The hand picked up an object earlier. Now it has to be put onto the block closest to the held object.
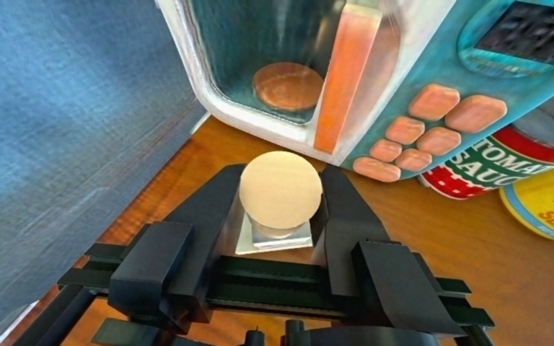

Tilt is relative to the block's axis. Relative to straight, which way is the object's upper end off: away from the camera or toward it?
Its upper end is off toward the camera.
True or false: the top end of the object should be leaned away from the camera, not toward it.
True
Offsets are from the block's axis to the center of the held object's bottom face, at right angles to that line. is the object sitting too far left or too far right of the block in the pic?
too far left
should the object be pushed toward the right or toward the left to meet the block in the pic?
toward the right
